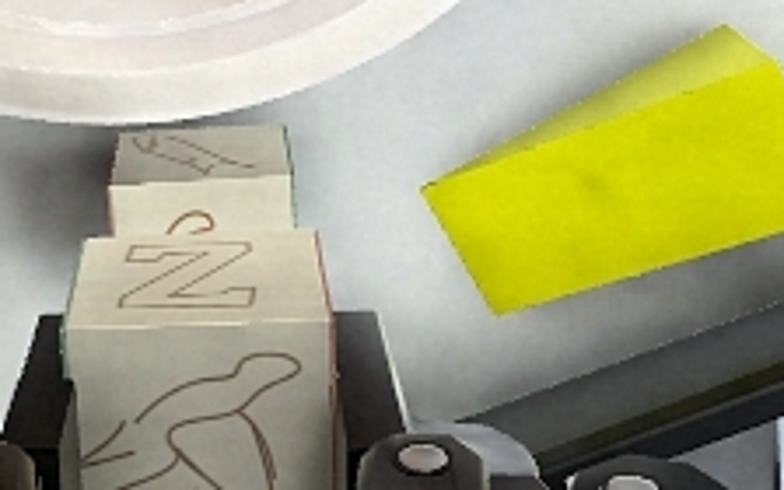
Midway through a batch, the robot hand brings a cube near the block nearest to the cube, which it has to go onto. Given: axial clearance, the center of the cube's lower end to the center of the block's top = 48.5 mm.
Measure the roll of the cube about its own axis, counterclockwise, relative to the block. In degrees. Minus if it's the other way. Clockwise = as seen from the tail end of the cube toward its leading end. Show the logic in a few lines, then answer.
Across its leading end, its midline runs from (90, 341) to (320, 332)
Matched to the block, that would run from (90, 342) to (320, 330)
So it's rolled about 1° clockwise
Answer: -1
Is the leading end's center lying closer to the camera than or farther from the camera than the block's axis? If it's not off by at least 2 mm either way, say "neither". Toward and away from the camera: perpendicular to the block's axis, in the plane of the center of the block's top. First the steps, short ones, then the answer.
Leading end at (204, 336), block at (205, 264)
Gap along the axis ≈ 48.5 mm
Pushed straight on, it lands at (206, 211)
Its miss has a component of 52.6 px closer to the camera
Scale that way ≈ 5.69 px/mm
Offset = 52.6 / 5.69 = 9.2 mm
Answer: closer
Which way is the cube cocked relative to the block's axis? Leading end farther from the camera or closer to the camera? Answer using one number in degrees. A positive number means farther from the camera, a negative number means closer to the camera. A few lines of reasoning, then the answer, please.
If it were straight, the cube would be seen about 25° from end-on
It's seen about 24° from end-on
Its tail end leans 25 - 24 = 1° closer to the camera, so its leading end points farther from the camera
Answer: +1
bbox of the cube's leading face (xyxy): [81, 226, 322, 441]
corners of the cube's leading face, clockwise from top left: (81, 237), (317, 226), (322, 432), (98, 441)
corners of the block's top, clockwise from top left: (105, 184), (294, 173), (302, 341), (120, 351)
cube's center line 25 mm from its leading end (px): (203, 425)
